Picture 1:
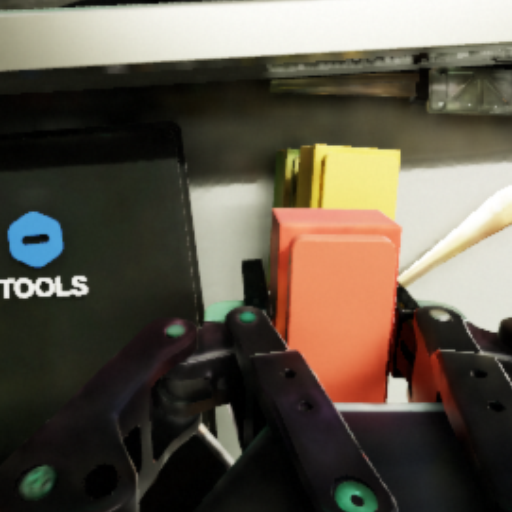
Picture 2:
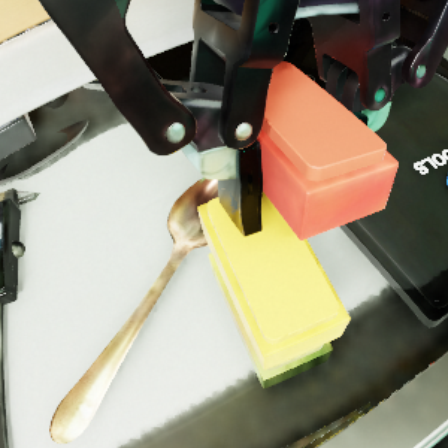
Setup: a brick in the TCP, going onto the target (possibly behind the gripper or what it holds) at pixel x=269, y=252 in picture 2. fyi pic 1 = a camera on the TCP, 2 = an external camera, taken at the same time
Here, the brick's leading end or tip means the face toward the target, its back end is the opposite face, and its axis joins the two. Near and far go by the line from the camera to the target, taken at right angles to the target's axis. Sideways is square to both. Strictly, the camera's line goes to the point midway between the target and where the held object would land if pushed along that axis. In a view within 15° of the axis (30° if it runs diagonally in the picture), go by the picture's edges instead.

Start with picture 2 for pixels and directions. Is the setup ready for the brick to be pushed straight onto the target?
No. Tilt the brick's back end 11° to the near side, pivoting on its leading end. Twist it 4° clockwise, as seen from its back end. Move the brick 5.9 mm left and 26.2 mm to the near side. Then guide it straight on.

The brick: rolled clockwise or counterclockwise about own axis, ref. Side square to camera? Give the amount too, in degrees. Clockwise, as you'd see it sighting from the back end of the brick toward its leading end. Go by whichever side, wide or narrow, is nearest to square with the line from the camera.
counterclockwise, 34°
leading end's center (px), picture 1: (319, 306)
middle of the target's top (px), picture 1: (356, 237)
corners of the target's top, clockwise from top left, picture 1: (325, 150), (401, 156), (387, 321), (312, 318)
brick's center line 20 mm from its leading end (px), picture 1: (334, 339)
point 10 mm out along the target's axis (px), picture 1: (369, 241)
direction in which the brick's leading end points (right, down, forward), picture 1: [0.04, -0.19, 0.98]
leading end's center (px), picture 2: (292, 163)
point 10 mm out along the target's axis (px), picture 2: (269, 237)
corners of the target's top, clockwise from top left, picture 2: (203, 201), (270, 178), (344, 310), (267, 344)
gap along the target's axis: 16.8 mm
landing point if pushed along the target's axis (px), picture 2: (289, 192)
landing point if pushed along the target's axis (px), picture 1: (303, 292)

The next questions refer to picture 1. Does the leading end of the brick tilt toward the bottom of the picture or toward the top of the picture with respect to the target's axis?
up

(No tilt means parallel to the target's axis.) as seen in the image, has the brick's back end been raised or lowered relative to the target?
it's been lowered.
